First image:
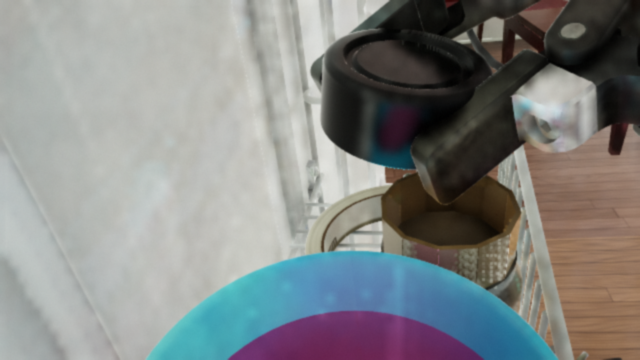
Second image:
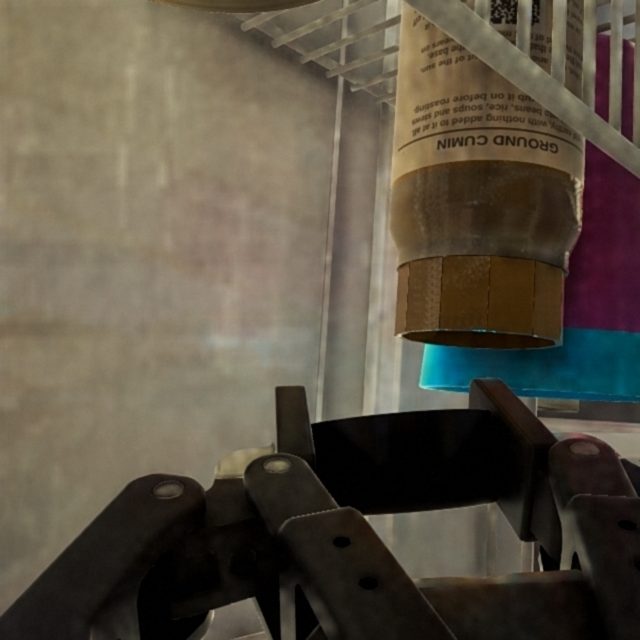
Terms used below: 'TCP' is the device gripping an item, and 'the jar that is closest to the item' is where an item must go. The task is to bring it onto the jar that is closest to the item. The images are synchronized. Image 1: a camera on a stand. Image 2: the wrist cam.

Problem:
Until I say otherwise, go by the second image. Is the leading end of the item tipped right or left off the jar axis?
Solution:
left
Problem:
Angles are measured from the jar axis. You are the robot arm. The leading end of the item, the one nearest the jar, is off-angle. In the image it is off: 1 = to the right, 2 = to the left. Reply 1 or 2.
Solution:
2
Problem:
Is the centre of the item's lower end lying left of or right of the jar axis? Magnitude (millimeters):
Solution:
18.0 mm left
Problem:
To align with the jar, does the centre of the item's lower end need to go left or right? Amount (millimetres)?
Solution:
18.0 mm right
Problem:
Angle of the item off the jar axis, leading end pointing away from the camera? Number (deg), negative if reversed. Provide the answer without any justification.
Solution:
5
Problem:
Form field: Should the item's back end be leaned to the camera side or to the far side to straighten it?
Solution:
The back end should be leaned 5° to the far side.
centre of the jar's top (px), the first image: (448, 204)
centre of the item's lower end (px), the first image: (397, 123)
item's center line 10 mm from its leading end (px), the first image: (403, 91)
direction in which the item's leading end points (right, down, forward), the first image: [-0.05, 0.79, 0.61]
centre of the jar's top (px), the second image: (477, 341)
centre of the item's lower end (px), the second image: (394, 420)
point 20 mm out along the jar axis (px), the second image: (473, 428)
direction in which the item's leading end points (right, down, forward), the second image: [-0.08, -0.97, 0.22]
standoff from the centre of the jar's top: 19.5 mm
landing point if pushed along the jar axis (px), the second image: (399, 336)
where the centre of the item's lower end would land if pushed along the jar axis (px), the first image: (399, 181)
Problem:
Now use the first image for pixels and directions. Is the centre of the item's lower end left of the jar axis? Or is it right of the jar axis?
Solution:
left
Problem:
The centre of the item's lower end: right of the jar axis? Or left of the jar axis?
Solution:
left
